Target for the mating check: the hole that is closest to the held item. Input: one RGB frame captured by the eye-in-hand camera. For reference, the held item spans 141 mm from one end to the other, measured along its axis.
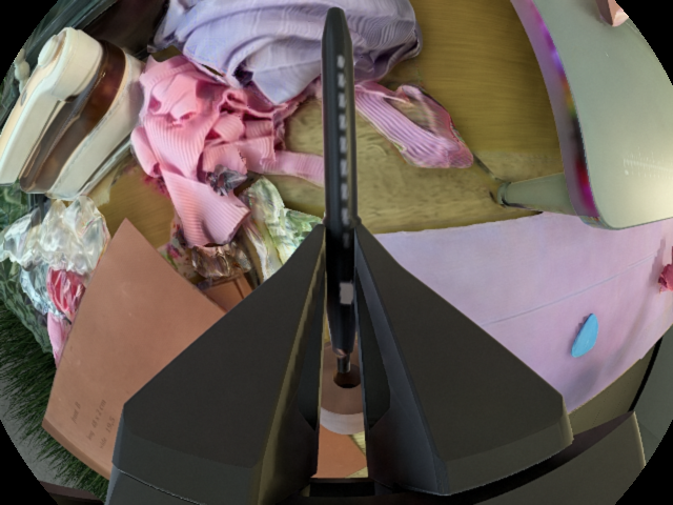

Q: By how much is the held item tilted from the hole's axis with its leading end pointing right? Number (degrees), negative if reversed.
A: 0
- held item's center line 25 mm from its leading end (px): (342, 321)
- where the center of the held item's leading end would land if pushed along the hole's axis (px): (343, 371)
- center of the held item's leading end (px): (343, 369)
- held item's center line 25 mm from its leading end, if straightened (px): (342, 333)
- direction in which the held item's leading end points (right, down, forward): [0.03, 0.95, 0.30]
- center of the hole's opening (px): (347, 375)

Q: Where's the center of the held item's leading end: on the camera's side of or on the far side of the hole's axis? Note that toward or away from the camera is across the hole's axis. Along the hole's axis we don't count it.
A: far side

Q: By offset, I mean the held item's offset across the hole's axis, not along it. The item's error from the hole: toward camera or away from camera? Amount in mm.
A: Away from camera, 2.0 mm.
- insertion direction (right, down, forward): [0.04, 0.83, 0.56]

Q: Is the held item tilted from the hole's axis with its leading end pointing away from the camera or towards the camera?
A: towards
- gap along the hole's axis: 2.5 mm
